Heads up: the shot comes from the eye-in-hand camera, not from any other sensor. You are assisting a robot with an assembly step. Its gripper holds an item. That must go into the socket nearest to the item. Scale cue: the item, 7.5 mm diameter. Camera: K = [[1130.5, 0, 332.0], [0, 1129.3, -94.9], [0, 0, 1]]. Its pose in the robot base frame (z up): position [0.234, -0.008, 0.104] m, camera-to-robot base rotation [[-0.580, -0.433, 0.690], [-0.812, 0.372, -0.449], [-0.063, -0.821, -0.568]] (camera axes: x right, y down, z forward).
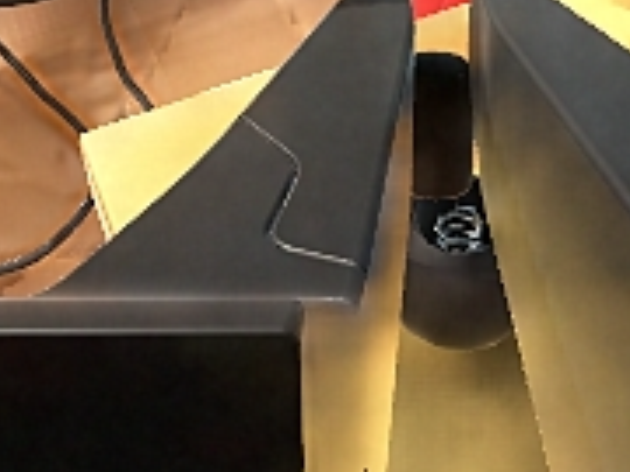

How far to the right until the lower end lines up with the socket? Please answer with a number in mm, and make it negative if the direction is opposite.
2.5

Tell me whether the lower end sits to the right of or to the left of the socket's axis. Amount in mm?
2.5 mm left

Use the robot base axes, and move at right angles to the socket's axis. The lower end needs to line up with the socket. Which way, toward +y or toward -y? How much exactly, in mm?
1.9 mm -y

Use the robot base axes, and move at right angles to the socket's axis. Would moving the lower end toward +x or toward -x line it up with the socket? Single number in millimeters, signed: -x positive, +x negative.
1.6

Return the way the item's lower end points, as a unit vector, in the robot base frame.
[-0.28, 0.26, -0.92]

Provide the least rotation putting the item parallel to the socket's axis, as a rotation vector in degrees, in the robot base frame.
[-15, -16, 0]

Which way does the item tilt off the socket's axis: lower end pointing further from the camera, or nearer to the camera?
Nearer

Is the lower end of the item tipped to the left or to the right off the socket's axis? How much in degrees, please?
1° left

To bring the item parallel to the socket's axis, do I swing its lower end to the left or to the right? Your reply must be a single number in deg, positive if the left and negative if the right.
-1
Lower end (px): [434, 183]
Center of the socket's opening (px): [459, 213]
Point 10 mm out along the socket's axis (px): [459, 145]
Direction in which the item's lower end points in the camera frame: [0.01, 0.98, 0.21]
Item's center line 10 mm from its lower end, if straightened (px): [433, 112]
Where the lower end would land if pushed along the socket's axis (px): [435, 213]
